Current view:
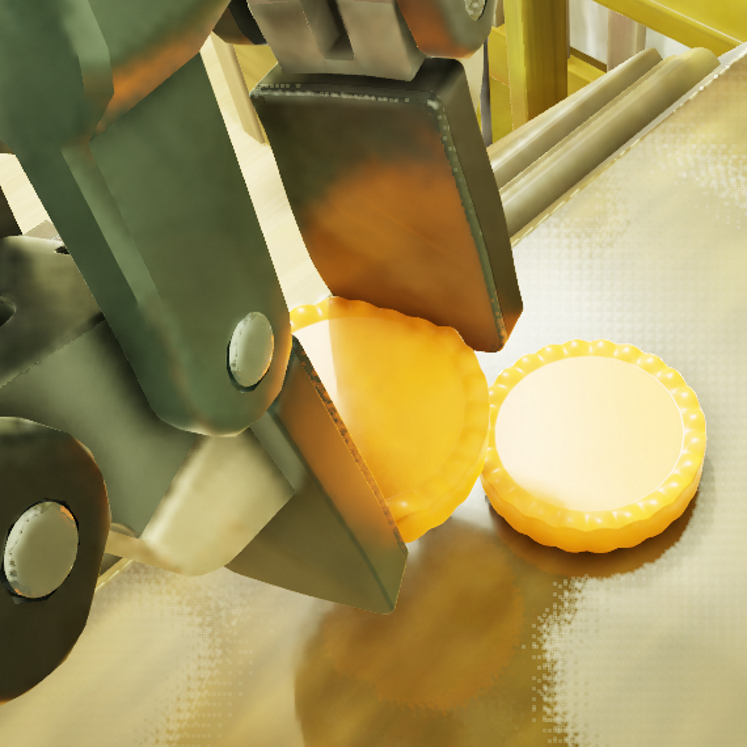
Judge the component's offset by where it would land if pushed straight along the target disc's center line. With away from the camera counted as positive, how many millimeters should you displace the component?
6.5 mm
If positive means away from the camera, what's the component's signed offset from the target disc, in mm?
-6.5 mm
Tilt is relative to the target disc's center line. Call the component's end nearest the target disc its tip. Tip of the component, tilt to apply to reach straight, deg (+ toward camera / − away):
4°
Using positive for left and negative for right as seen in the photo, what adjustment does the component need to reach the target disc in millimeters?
-29.3 mm
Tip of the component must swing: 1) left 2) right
2
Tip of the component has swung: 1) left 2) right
1
